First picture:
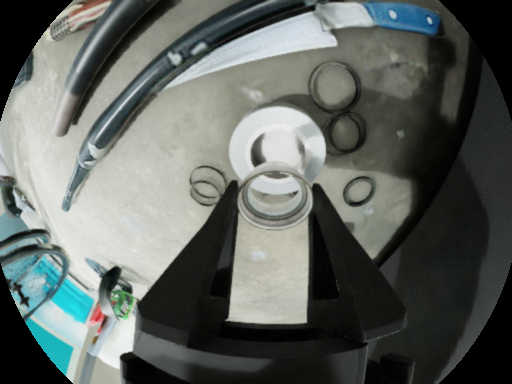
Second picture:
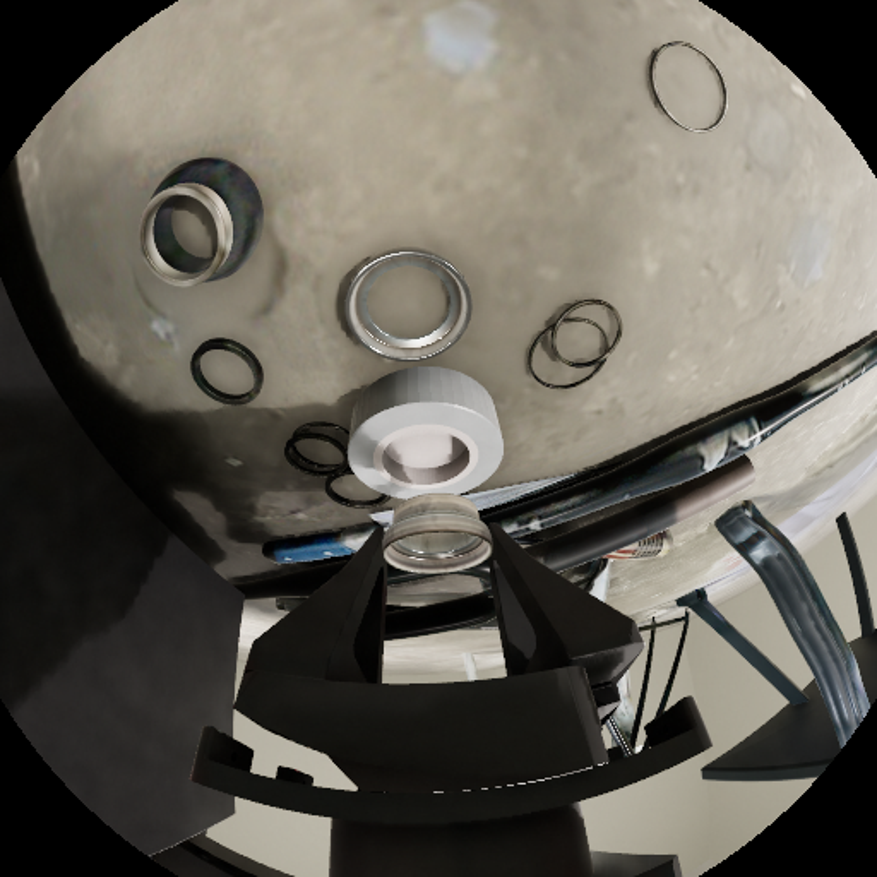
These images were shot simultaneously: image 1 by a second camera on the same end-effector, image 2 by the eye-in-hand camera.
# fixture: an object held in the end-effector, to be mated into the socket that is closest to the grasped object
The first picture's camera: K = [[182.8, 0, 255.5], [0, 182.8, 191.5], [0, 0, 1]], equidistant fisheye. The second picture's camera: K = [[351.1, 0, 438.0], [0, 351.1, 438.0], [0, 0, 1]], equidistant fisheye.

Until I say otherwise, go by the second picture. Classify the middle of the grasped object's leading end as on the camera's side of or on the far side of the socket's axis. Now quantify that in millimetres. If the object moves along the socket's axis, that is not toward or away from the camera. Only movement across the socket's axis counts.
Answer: 5.0 mm to the camera's side
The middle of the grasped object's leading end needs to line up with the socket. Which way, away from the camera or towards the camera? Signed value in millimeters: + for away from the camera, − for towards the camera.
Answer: 5.0
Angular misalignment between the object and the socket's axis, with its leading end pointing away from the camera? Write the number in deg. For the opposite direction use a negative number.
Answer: 1
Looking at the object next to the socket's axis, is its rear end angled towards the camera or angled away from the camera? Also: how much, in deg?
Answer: 1° towards
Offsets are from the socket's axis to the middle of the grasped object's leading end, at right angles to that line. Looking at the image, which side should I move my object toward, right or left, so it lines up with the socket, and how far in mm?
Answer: Left, 2.6 mm
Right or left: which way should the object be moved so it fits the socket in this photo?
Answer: left
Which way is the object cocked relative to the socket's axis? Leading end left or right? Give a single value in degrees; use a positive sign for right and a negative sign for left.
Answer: 1
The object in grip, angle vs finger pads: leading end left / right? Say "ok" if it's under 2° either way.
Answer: ok
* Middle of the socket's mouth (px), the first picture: (277, 155)
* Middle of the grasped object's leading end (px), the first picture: (274, 185)
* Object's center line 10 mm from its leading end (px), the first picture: (274, 196)
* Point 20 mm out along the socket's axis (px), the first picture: (278, 169)
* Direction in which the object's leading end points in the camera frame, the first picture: [0.06, -0.61, 0.79]
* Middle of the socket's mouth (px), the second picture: (426, 460)
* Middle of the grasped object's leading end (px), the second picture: (435, 515)
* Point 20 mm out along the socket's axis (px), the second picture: (428, 497)
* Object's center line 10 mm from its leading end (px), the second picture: (436, 537)
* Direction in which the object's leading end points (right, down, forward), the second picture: [-0.05, -0.75, 0.66]
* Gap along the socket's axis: 31.5 mm
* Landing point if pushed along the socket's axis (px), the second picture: (431, 453)
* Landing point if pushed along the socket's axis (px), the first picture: (274, 161)
